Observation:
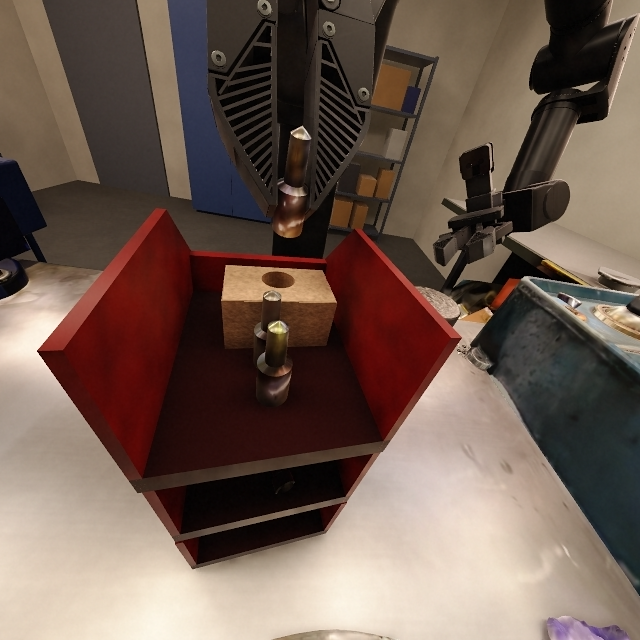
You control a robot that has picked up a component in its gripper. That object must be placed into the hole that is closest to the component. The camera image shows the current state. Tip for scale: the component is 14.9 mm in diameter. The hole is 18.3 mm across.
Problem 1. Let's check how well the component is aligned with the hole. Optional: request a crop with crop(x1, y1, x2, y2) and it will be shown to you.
crop(190, 60, 480, 350)
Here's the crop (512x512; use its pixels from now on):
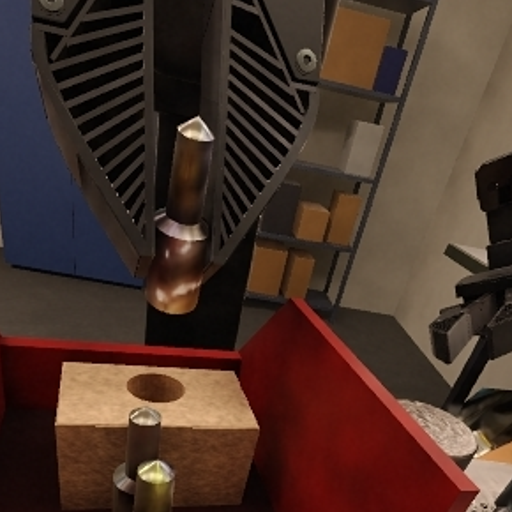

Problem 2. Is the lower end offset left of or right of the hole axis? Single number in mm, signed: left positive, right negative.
-2

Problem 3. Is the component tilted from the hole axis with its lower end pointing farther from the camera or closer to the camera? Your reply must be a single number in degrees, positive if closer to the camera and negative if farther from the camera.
-16

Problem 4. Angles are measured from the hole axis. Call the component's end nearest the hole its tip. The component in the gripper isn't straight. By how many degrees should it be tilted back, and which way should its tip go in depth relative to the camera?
16°, tip toward the camera

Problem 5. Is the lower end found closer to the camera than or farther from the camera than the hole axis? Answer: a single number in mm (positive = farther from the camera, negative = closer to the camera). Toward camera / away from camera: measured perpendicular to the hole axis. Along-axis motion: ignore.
5

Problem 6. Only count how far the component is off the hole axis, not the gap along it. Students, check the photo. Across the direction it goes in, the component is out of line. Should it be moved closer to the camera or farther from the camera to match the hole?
Closer

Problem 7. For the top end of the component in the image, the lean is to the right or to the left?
right

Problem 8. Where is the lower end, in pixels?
(171, 297)

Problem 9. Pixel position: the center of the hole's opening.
(156, 387)

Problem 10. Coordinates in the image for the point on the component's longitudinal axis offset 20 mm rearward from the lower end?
(181, 229)

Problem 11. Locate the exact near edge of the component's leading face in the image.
(169, 313)

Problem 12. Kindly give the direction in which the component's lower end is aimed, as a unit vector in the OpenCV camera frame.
[-0.23, 0.57, 0.79]

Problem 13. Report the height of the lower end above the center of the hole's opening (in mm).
27

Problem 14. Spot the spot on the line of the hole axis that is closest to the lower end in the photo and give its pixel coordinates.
(163, 301)

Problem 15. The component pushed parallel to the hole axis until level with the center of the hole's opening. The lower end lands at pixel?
(163, 380)
